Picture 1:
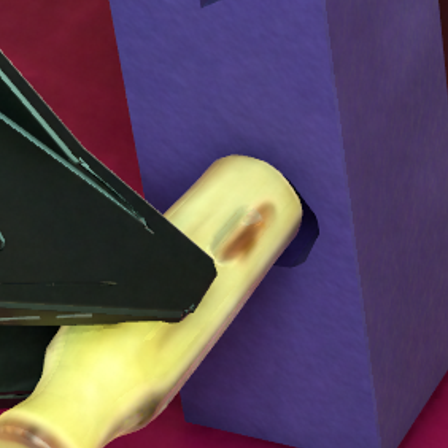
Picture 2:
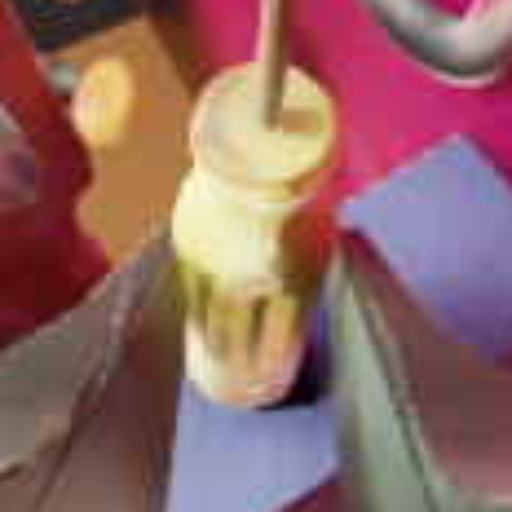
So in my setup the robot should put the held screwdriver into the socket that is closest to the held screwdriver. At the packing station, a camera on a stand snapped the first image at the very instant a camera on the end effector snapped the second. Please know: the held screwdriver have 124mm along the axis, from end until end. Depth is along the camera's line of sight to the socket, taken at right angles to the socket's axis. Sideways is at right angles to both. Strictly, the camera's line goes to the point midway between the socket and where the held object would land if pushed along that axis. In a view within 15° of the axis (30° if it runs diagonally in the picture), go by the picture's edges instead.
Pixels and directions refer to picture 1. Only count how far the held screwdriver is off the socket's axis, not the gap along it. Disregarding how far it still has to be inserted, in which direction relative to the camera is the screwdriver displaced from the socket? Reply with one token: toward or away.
toward
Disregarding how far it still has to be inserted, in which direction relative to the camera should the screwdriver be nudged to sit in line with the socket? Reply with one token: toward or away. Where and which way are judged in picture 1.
away
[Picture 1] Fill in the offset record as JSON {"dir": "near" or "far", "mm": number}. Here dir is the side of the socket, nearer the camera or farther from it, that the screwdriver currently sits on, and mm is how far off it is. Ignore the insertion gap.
{"dir": "near", "mm": 5.4}
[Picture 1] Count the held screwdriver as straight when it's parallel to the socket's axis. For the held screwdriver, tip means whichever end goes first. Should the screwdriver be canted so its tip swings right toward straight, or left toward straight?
Left
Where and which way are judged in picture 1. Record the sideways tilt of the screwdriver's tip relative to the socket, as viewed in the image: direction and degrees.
Right, 2°
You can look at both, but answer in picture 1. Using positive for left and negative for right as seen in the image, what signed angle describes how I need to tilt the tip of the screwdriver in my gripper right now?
2°
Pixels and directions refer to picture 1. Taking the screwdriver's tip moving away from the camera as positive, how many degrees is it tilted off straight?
-5°
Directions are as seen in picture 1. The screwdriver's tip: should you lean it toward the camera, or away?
away
